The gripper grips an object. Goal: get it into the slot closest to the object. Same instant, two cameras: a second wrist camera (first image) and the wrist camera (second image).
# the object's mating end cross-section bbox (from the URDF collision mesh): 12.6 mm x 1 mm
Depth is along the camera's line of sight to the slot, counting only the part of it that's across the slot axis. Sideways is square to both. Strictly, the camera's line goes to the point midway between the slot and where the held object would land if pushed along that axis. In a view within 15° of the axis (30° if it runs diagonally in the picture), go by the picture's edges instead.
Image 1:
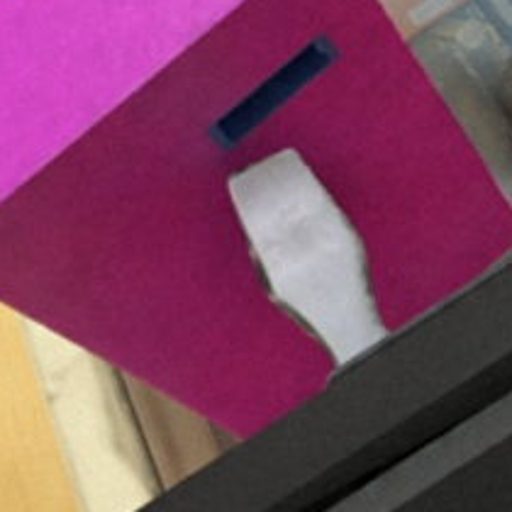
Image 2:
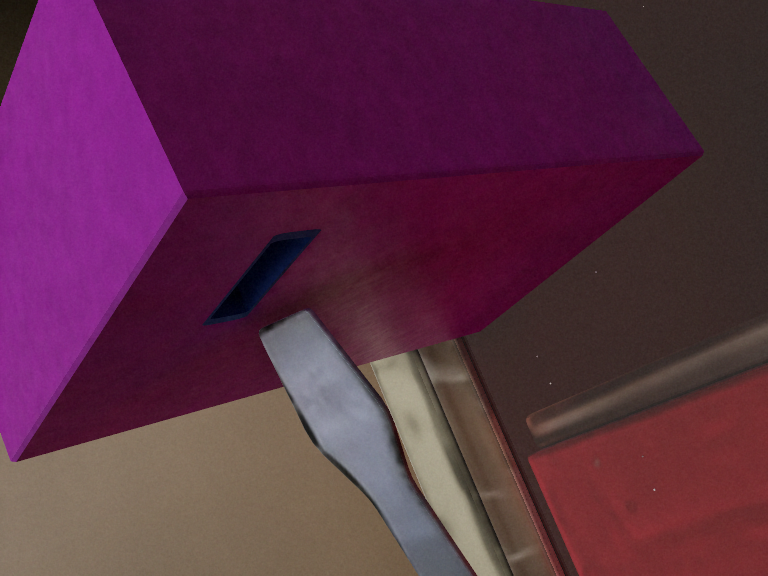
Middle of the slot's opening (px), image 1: (273, 92)
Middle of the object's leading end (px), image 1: (255, 159)
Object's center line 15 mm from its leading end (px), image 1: (309, 254)
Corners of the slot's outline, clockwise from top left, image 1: (213, 125), (315, 39), (331, 60), (232, 144)
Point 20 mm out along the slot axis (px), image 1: (354, 192)
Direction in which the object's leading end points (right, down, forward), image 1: [-0.50, -0.77, 0.40]
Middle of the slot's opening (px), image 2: (259, 279)
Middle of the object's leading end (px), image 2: (279, 315)
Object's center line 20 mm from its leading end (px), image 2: (365, 447)
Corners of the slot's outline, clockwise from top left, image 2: (272, 241), (313, 236), (247, 312), (209, 320)
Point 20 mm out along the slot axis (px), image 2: (333, 432)
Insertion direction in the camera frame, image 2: [-0.45, -0.84, 0.29]
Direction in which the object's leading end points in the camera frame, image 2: [-0.55, -0.84, 0.00]
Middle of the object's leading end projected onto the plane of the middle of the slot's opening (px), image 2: (273, 304)
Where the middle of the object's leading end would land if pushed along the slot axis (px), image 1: (249, 150)

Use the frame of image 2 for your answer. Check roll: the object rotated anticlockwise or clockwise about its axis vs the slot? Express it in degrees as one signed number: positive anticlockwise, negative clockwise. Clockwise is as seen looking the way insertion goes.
-6

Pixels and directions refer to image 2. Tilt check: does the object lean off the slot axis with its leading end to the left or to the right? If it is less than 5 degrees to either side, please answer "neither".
Left

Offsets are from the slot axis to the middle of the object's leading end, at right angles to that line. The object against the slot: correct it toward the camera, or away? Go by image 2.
toward the camera

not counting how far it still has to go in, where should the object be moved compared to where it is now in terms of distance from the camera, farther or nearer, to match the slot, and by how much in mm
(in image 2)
nearer, 10 mm

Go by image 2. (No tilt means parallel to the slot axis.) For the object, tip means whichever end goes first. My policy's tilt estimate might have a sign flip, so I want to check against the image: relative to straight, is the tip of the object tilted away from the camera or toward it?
The tip is tilted toward the camera.
